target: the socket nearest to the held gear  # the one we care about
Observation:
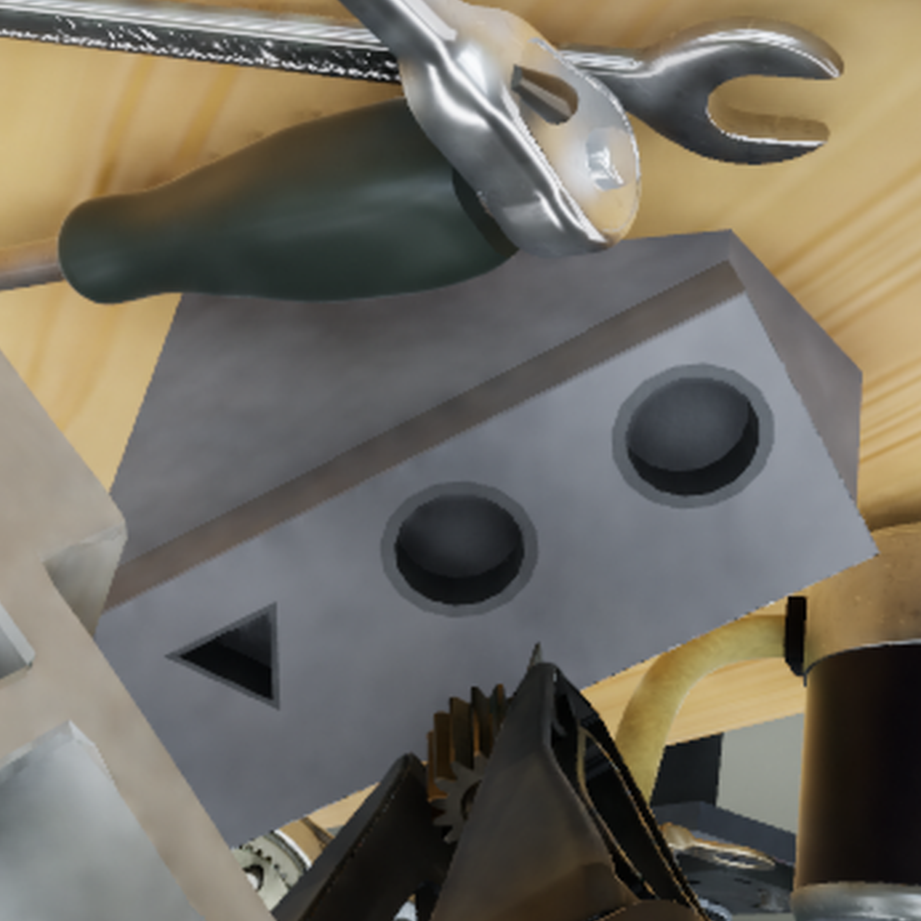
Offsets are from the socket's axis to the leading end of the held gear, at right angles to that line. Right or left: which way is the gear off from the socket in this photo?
It's off to the right.
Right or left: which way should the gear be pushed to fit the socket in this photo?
It should be pushed to the left.
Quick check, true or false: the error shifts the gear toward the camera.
False
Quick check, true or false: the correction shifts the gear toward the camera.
True
